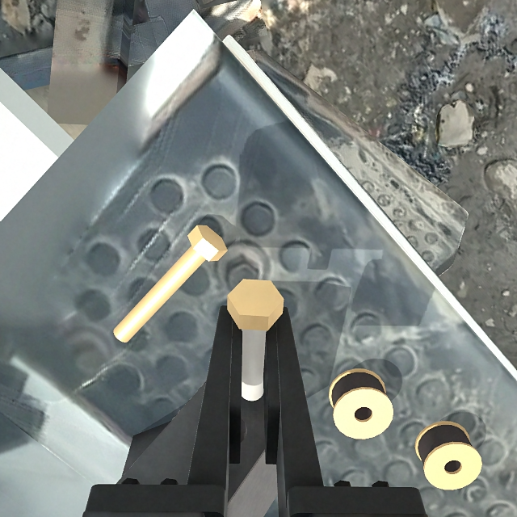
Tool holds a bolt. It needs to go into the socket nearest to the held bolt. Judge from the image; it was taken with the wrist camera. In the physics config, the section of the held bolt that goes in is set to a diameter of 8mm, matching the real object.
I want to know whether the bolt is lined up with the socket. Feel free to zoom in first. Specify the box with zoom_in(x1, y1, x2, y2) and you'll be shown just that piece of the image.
zoom_in(160, 290, 360, 490)
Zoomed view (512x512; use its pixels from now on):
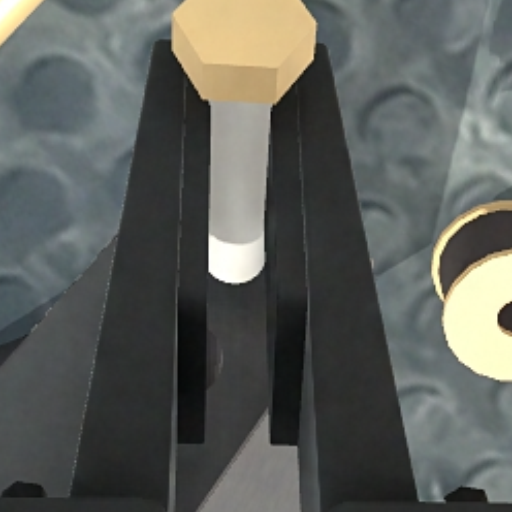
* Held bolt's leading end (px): [234, 258]
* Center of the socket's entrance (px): [174, 358]
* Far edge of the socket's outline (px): [175, 317]
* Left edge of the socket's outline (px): [125, 357]
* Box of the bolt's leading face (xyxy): [204, 233, 264, 284]
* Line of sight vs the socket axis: 35°
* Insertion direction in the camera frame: [-0.04, 0.78, 0.62]
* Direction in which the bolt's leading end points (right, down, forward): [-0.03, 0.73, 0.68]
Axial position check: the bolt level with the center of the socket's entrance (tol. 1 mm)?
No
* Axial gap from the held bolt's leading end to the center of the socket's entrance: 7.3 mm
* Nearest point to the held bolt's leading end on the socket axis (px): [174, 323]
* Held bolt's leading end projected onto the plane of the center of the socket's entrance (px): [232, 293]
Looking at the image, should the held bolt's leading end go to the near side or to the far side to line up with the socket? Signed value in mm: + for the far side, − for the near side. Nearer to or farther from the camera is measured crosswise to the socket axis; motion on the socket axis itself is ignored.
-10.4
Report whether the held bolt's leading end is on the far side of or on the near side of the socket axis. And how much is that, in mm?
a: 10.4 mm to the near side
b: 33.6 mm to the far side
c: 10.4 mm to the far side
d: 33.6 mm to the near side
c
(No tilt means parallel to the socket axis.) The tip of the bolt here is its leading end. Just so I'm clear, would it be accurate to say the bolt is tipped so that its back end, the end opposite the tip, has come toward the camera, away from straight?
Yes
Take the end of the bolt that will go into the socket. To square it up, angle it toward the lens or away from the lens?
Toward the lens
